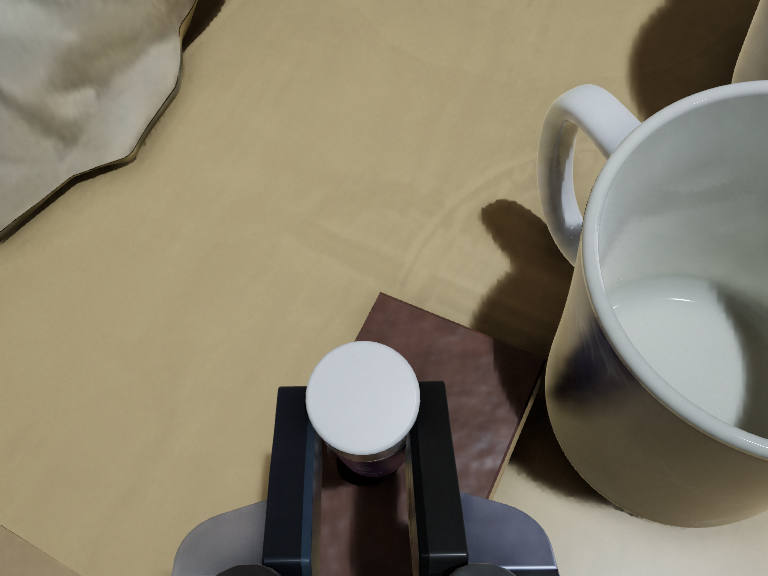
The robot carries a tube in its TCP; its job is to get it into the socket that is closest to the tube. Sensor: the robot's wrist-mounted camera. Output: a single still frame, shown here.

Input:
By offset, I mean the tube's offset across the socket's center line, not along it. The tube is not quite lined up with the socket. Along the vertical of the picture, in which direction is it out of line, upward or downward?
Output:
Upward
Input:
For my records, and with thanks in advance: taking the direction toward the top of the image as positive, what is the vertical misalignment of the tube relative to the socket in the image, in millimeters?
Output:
+0.8 mm
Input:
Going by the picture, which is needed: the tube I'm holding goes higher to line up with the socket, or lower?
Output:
lower
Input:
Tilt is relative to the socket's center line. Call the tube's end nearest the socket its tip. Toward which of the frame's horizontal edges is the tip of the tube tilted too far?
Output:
Toward the top edge
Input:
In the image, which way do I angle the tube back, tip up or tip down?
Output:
Tip down
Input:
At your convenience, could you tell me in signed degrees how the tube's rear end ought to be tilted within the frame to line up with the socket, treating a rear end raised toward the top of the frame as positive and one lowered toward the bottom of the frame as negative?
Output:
+8°
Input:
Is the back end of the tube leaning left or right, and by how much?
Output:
Right, 5°
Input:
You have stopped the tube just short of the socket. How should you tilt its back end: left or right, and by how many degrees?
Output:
Left, 5°
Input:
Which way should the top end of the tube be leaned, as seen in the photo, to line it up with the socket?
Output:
Left
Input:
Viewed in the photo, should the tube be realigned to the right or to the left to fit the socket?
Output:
Left
